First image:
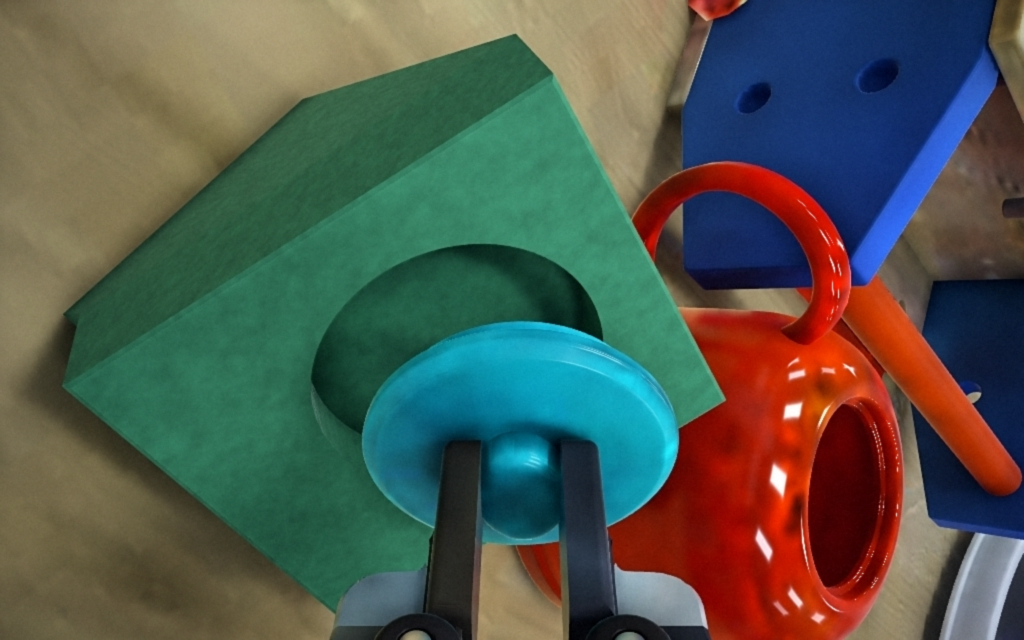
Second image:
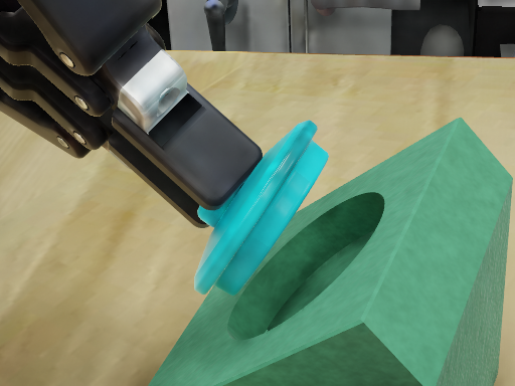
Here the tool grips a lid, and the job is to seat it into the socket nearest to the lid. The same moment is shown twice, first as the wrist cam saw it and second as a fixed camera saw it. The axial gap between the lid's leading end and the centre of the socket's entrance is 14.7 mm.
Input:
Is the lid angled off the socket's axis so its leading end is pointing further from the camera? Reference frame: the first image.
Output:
No
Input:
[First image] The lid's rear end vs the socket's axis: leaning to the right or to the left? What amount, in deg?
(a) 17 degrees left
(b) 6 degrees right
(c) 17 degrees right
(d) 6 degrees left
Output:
a
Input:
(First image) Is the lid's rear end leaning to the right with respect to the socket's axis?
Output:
No
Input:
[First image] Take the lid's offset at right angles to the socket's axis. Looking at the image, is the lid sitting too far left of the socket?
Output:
No
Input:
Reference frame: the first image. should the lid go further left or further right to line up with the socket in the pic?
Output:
further left
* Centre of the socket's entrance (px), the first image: x=462, y=375
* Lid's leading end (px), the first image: x=519, y=412
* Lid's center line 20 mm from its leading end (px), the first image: x=519, y=498
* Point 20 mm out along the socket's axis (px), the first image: x=485, y=438
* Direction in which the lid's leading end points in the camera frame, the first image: [0.00, -0.67, 0.75]
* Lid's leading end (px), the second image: x=281, y=225
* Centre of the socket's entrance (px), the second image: x=303, y=264
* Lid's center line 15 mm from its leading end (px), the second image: x=236, y=195
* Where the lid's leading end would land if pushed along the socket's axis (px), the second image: x=316, y=262
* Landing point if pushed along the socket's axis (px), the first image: x=500, y=367
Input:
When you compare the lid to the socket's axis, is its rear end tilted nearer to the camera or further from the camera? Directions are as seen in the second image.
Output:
Further
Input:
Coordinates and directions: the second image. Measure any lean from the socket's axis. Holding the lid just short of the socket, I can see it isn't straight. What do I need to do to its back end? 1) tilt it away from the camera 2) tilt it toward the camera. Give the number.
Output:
2
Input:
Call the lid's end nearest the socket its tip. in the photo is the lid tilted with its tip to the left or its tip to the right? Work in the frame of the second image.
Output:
right
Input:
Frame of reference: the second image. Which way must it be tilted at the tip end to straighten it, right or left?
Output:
left
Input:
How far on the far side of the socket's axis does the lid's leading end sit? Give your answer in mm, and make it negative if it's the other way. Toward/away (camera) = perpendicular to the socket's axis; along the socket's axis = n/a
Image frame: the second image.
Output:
-7
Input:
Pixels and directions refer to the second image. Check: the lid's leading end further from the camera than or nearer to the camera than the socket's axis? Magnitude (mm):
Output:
Nearer, 7 mm
